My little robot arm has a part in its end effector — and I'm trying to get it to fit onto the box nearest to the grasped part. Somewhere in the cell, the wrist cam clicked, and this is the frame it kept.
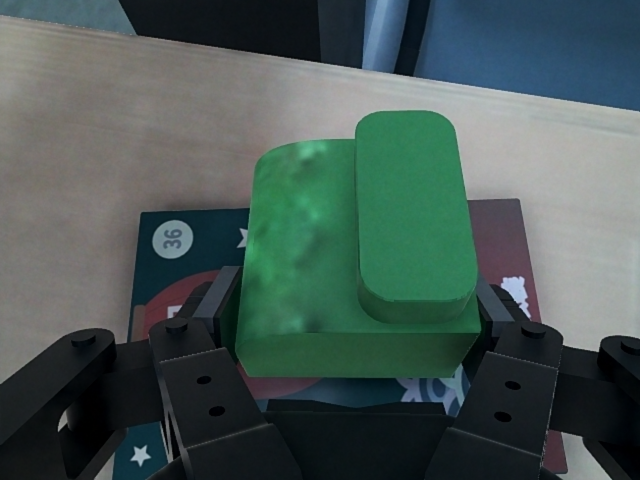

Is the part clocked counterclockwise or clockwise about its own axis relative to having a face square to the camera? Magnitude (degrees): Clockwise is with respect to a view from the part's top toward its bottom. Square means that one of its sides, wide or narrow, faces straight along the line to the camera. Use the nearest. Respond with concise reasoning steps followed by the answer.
Across its bottom, its midline runs from (255, 285) to (441, 285)
Square to the camera, that would run from (256, 283) to (441, 288)
So it's rolled about 2° counterclockwise
Answer: Counterclockwise, 2 deg

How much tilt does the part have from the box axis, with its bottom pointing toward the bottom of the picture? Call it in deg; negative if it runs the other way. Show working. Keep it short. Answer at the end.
Bottom at (347, 285)
50 mm back along its center line: (349, 198)
If it were straight, that would be at (349, 235)
The difference has a component of 38.0 px toward the top of the picture
At about 3.74 px/mm, that's 38.0 / 3.74 = 10.2 mm
Its top leans asin(10.2 / 50) = 12° that way, so its bottom points toward the bottom of the picture
Answer: 12

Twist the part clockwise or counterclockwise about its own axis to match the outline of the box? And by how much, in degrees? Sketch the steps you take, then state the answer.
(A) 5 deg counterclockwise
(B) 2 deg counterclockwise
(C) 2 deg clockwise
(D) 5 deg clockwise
Across its bottom, its midline runs from (255, 285) to (441, 285)
Matched to the box, that would run from (255, 288) to (440, 282)
So it's rolled about 2° clockwise
Answer: B

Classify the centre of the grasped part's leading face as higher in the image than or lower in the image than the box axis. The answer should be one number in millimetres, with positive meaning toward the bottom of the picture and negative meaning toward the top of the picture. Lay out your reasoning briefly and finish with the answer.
Bottom at (347, 285), box at (331, 329)
Gap along the axis ≈ 11.4 mm
Pushed straight on, it lands at (347, 293)
Its miss has a component of 35.2 px toward the top of the picture
Scale that way ≈ 2.79 px/mm
Offset = 35.2 / 2.79 = 12.6 mm
Answer: -12.6

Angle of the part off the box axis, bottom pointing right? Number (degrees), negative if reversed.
0
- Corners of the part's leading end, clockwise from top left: (262, 210), (432, 209), (452, 378), (247, 377)
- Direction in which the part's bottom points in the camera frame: [0.04, 0.52, 0.85]
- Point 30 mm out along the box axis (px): (329, 312)
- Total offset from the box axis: 13.9 mm
